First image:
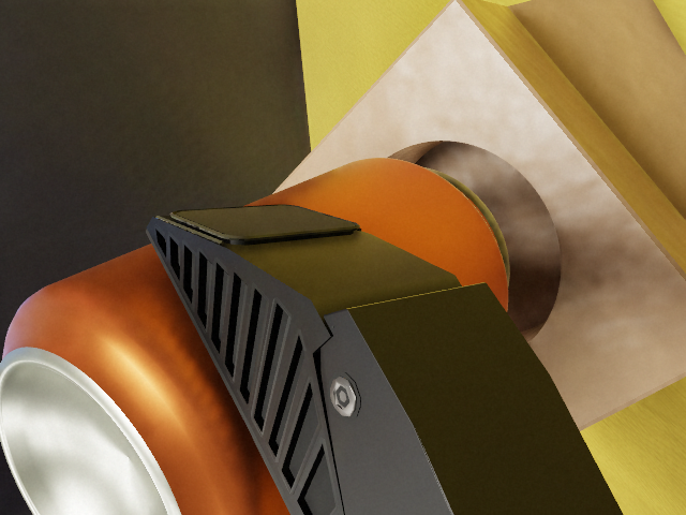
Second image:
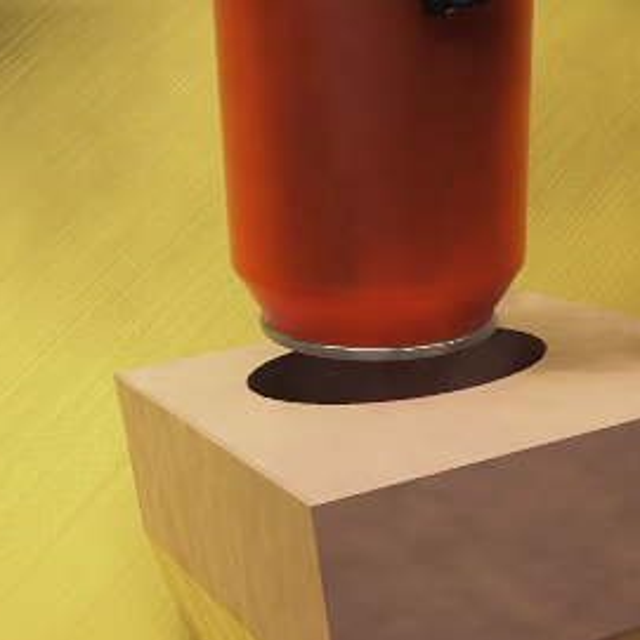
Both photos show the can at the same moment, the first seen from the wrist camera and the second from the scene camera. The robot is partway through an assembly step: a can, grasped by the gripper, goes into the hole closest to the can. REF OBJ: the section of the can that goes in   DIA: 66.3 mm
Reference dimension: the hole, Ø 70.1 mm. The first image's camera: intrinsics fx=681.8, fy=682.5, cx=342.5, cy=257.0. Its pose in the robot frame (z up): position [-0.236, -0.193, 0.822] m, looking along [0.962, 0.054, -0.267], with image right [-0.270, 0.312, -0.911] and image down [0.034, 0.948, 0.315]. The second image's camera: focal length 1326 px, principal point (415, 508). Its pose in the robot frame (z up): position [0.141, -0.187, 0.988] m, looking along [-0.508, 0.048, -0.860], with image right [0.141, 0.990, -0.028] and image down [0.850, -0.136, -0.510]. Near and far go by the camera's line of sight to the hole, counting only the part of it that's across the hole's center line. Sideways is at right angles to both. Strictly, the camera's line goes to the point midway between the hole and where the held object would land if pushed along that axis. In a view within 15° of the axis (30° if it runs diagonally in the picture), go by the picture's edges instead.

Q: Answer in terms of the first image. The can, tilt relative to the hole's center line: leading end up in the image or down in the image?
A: up
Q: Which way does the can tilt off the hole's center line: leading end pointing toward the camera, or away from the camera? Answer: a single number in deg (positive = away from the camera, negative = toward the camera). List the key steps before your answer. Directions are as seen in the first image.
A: Leading end at (422, 257)
50 mm back along its center line: (318, 327)
If it were straight, that would be at (328, 305)
The difference has a component of 20.0 px away from the camera
At about 3.35 px/mm, that's 20.0 / 3.35 = 6.0 mm
Its back end leans asin(6.0 / 50) = 7° that way, so its leading end points toward the camera
Answer: -7
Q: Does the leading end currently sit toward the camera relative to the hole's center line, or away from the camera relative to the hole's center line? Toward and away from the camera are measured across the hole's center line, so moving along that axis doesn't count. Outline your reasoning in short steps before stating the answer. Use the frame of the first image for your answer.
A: The first image: leading end at (422, 257), hole at (443, 258)
The second image: leading end at (379, 323), hole at (396, 361)
Let g be the gap along the axis, d the offset away from the first image's camera, and s the offset downward in the first image
s ≈ -3.2 mm
In the first image it looks 5.2 mm out along the axis: 0.46 g + 0.89 d + 0.01 s = 5.2
In the second image it looks 9.2 mm out along the axis: 0.97 g - 0.22 d + 0.06 s = 9.2
Solving: g = 9.9 mm, d = 0.8 mm
Answer: away
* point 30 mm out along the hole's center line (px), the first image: (397, 283)
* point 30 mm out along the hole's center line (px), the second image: (380, 232)
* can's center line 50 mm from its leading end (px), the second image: (375, 97)
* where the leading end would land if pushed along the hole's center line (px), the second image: (384, 364)
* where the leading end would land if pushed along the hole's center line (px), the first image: (436, 250)
